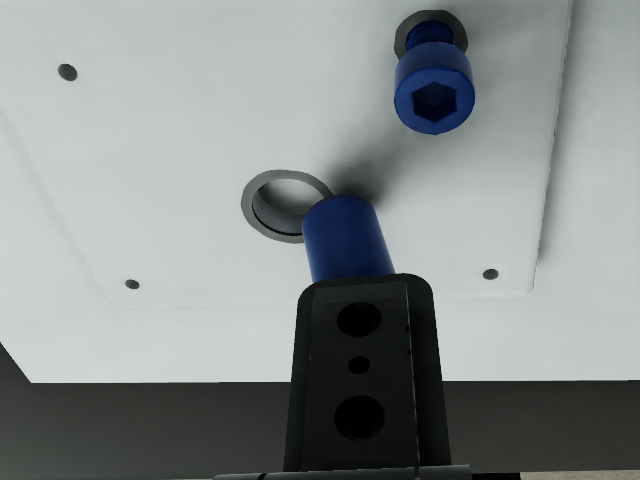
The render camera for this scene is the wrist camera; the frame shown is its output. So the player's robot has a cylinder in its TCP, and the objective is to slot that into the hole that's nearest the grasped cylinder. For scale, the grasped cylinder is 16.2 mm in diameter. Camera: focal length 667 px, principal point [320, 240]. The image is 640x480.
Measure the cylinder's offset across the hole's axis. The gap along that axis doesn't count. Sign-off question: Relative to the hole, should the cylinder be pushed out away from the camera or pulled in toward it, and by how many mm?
Out away from the camera, 3.0 mm

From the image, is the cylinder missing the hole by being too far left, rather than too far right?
No

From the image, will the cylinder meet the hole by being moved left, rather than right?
Yes

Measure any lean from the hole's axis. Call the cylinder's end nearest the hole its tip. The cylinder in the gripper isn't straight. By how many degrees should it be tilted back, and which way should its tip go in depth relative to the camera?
4°, tip toward the camera

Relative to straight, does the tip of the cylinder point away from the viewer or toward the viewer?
away

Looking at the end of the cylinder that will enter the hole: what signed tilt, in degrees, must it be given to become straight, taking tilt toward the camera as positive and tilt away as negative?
4°

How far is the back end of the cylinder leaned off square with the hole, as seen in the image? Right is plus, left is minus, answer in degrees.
13°

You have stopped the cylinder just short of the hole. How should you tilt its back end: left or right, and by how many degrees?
Left, 13°
